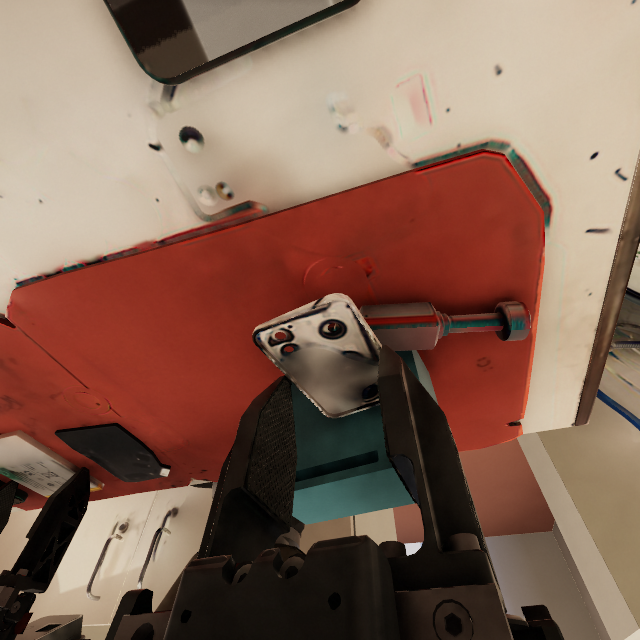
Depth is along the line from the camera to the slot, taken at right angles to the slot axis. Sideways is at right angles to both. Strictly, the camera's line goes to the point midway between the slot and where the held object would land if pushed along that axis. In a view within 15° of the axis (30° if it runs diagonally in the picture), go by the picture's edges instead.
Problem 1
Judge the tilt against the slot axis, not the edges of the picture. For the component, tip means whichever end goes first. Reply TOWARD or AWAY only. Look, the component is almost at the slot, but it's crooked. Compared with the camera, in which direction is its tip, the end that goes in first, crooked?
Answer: AWAY
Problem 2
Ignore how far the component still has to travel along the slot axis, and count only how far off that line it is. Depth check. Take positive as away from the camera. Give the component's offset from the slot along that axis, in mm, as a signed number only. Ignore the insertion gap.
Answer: +7.1
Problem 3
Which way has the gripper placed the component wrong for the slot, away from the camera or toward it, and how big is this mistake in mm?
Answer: Away from the camera, 7.1 mm.
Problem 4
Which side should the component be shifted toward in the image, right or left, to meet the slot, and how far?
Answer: Left, 29.4 mm
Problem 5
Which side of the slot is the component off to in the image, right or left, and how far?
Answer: Right, 29.4 mm
